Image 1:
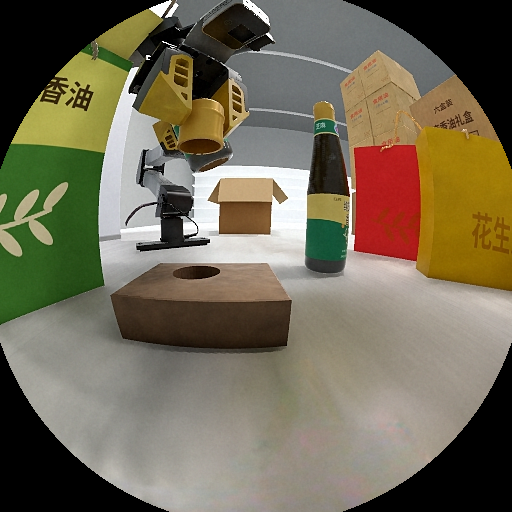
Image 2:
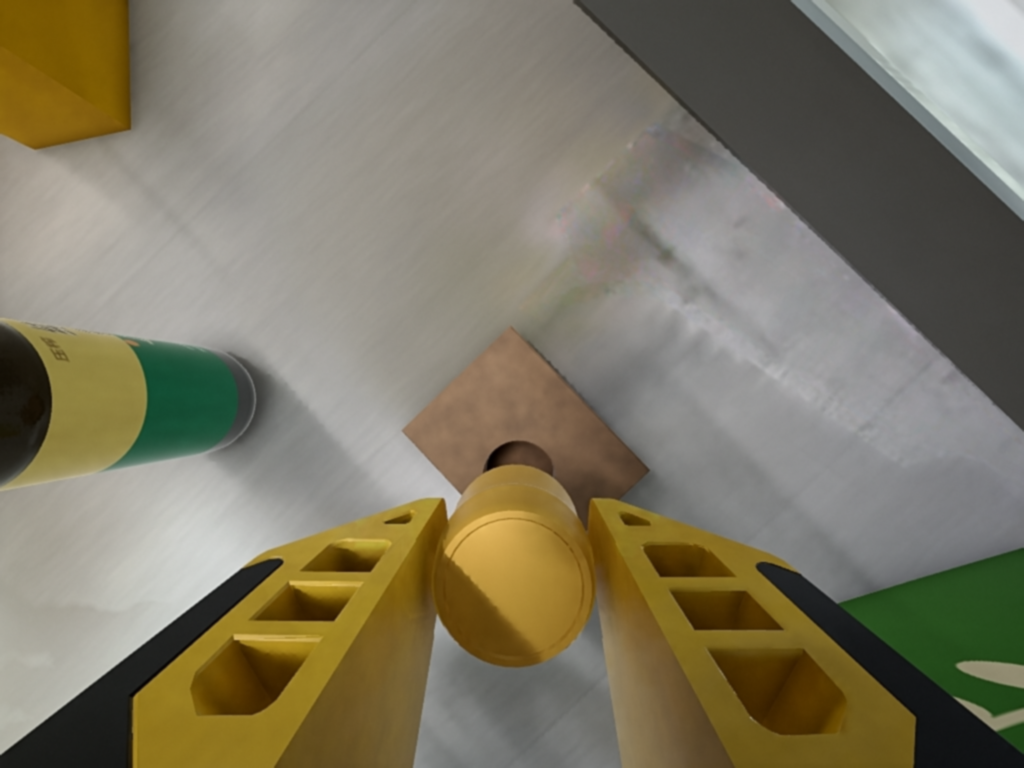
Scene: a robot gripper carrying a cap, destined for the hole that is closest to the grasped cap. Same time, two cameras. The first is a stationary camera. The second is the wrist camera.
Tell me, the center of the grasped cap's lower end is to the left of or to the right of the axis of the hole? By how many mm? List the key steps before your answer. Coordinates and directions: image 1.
Leading end at [200, 146], hole at [196, 271]
Gap along the axis ≈ 92.2 mm
Pushed straight in, it lands at [199, 273]
Its miss has a component of 3.1 px to the right
Scale that way ≈ 1.33 px/mm
Offset = 3.1 / 1.33 = 2.3 mm
Answer: right, 2.3 mm

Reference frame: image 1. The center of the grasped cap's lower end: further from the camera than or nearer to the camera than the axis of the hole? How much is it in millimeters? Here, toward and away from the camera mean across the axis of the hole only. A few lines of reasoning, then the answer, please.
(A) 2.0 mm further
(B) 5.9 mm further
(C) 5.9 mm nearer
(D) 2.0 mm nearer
Leading end at [200, 146], hole at [196, 271]
Gap along the axis ≈ 92.2 mm
Pushed straight in, it lands at [199, 273]
Its miss has a component of 2.2 px nearer to the camera
Scale that way ≈ 0.37 px/mm
Offset = 2.2 / 0.37 = 5.9 mm
Answer: C

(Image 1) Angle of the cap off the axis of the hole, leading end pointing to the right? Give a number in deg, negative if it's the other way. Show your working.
Leading end at [200, 146]
30 mm back along its center line: [202, 113]
If it were straight, that would be at [203, 113]
The difference has a component of 1.1 px to the left
At about 1.31 px/mm, that's 1.1 / 1.31 = 0.8 mm
Its rear end leans asin(0.8 / 30) = 2° that way, so its leading end points to the right
Answer: 2
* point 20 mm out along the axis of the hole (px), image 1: [194, 245]
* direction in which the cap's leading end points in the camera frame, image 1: [0.01, 0.98, 0.20]
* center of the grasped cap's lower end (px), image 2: [515, 525]
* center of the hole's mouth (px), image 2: [518, 477]
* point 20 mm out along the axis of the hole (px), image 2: [517, 486]
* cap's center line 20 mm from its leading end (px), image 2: [514, 557]
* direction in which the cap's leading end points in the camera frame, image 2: [0.02, 0.01, 1.00]
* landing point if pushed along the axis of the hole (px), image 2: [521, 464]

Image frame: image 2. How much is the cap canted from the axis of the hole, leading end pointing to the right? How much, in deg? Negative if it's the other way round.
-1

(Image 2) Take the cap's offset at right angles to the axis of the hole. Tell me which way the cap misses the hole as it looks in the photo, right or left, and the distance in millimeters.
Right, 1.2 millimeters

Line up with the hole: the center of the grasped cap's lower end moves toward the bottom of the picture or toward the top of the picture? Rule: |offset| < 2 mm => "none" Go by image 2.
down

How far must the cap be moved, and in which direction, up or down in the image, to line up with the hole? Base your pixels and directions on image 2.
6.2 mm down
